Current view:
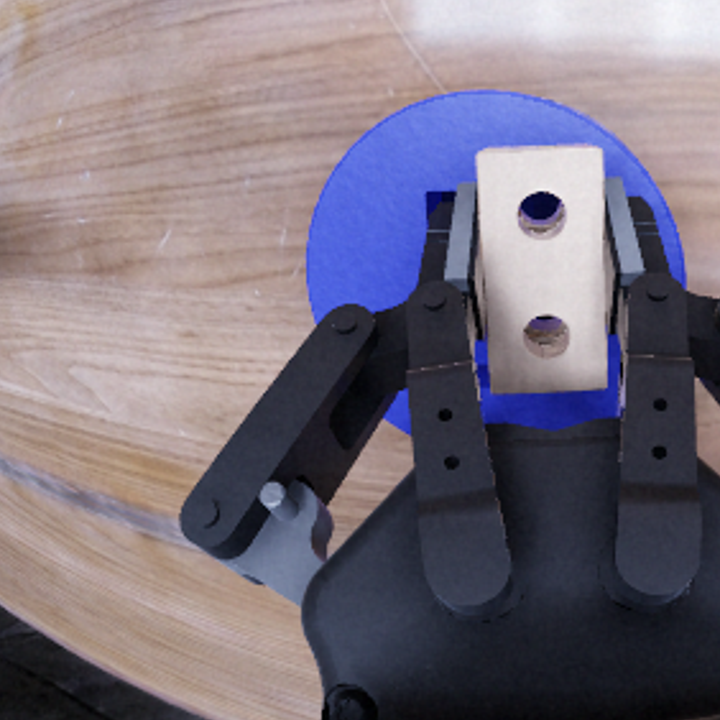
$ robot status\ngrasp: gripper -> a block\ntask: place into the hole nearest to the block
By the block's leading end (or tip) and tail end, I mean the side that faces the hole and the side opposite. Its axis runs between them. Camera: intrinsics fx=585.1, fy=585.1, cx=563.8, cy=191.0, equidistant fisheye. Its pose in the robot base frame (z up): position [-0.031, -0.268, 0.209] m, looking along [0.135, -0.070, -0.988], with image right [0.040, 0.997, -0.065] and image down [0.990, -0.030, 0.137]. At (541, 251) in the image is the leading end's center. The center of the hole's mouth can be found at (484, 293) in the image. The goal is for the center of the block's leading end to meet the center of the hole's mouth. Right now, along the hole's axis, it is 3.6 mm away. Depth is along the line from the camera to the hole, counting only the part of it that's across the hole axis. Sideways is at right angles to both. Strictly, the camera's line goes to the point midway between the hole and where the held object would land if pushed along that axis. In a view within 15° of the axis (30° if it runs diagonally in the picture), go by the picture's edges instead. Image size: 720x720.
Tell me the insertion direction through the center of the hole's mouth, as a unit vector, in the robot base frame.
[0.00, 0.00, -1.00]
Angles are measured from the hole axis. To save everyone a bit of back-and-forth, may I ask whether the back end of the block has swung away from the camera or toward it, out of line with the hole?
Toward
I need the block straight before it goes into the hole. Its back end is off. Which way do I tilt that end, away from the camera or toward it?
Away from the camera.
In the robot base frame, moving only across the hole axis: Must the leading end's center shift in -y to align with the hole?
yes
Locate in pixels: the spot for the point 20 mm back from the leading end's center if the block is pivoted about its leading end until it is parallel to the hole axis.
(533, 270)
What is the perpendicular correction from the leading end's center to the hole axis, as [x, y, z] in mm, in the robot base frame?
[13.7, -18.5, 0.0]
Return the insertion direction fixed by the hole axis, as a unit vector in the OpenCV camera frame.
[0.07, -0.14, 0.99]
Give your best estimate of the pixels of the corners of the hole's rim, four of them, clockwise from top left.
(424, 191), (531, 187), (542, 388), (443, 386)
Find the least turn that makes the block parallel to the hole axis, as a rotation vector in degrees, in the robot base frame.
[7, 1, 0]
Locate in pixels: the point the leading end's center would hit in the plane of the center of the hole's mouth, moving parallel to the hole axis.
(542, 248)
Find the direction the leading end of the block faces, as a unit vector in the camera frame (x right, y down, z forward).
[-0.06, -0.11, 0.99]
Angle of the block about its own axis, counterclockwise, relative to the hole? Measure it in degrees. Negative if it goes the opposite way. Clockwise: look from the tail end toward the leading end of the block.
0
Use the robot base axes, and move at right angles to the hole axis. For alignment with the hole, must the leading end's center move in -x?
no
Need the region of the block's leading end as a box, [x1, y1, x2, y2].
[485, 144, 594, 352]
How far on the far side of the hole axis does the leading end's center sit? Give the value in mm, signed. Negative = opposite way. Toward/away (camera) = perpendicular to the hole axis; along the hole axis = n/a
-21.3
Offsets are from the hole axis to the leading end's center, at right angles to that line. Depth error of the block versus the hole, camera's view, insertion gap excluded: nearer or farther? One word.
nearer
